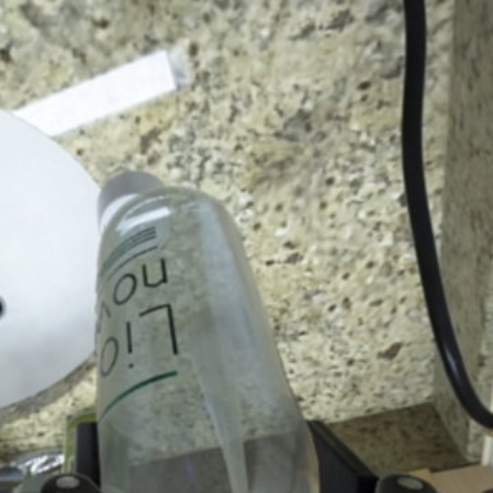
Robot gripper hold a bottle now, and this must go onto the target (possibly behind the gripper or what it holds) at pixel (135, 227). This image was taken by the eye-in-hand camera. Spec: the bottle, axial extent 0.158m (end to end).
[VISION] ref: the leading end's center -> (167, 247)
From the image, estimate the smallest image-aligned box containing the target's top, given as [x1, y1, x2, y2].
[99, 193, 171, 259]
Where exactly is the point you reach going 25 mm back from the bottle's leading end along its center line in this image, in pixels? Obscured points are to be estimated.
(173, 286)
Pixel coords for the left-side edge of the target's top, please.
(99, 232)
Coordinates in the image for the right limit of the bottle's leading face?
(236, 237)
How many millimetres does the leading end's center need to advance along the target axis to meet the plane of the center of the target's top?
37.5 mm
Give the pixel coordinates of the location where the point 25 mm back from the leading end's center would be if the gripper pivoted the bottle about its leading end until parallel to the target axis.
(172, 282)
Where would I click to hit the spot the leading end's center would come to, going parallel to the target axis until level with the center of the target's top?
(161, 204)
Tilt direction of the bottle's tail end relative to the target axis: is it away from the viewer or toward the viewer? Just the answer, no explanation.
away
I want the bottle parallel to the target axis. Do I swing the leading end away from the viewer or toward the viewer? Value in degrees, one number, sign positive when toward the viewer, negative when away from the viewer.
-4.2
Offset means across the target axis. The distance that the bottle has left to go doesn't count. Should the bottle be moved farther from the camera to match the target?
Yes
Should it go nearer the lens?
No
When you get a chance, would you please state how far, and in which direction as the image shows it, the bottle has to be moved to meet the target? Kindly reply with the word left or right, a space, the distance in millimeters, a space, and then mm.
left 12.7 mm
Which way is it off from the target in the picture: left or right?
Right
